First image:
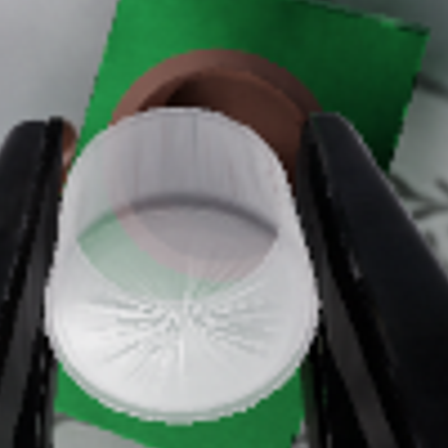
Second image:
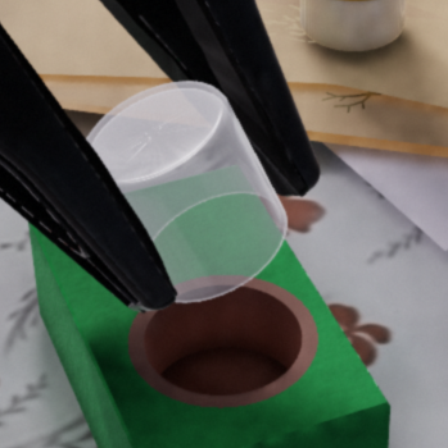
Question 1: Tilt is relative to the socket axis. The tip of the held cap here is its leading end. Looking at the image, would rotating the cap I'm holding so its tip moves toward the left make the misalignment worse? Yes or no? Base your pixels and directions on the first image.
Yes
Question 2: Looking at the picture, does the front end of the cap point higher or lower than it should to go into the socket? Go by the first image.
higher
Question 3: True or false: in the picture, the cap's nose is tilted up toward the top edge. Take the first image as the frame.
True
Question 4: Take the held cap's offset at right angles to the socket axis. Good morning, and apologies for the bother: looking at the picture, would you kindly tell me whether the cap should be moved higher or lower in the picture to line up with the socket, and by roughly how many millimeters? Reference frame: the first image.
Higher, by 2.2 mm
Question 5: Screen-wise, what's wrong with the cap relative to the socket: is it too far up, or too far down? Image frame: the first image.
It's too far down on the screen.
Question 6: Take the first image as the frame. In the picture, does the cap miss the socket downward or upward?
It misses downward in the picture.
